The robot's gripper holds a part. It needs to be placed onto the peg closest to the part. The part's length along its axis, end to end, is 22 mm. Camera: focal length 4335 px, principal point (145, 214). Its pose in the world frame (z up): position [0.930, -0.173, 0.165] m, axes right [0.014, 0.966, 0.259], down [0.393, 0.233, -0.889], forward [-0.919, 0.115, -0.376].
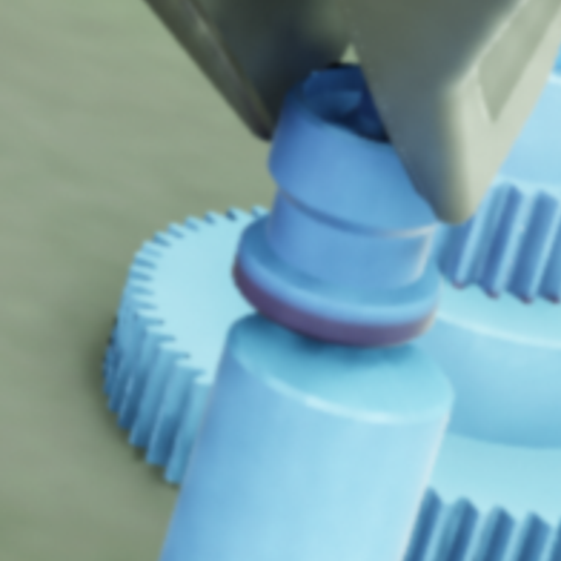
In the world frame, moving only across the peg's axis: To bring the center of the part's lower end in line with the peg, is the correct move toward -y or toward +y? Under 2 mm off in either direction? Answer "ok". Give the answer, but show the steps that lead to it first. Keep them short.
Move to the right ≈ 2.0 mm, along [0.18, 0.98, 0.00]
Move away from the viewer ≈ -5.9 mm, along [-0.98, 0.18, 0.00]
y: 2.0 × 0.98 + -5.9 × 0.18 = 0.9 mm
Final answer: ok
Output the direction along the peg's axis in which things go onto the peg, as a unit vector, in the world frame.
[0.00, 0.00, -1.00]
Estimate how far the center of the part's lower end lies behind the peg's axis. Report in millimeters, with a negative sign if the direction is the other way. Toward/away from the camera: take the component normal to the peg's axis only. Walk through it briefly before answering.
Leading end at (331, 298), peg at (342, 359)
Gap along the axis ≈ 1.5 mm
Pushed straight on, it lands at (325, 318)
Its miss has a component of 33.9 px away from the viewer
Scale that way ≈ 5.72 px/mm
Offset = 33.9 / 5.72 = 5.9 mm
Final answer: 5.9
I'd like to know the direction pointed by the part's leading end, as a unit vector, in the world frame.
[-0.06, 0.05, -1.00]
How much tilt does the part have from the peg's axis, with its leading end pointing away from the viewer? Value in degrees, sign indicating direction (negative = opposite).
4
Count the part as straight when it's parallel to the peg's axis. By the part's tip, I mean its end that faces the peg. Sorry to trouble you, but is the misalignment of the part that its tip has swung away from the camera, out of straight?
Yes
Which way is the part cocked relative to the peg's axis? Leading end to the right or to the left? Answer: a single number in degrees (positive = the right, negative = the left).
2
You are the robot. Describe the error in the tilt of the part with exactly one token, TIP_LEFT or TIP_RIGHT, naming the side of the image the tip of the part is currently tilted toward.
TIP_RIGHT
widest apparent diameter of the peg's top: 237 px
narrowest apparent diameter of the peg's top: 92 px
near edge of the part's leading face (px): (317, 343)
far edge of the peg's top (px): (356, 315)
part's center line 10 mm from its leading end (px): (365, 170)
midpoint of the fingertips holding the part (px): (396, 102)
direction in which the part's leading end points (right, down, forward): [-0.21, 0.88, 0.43]
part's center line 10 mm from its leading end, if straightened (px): (372, 168)
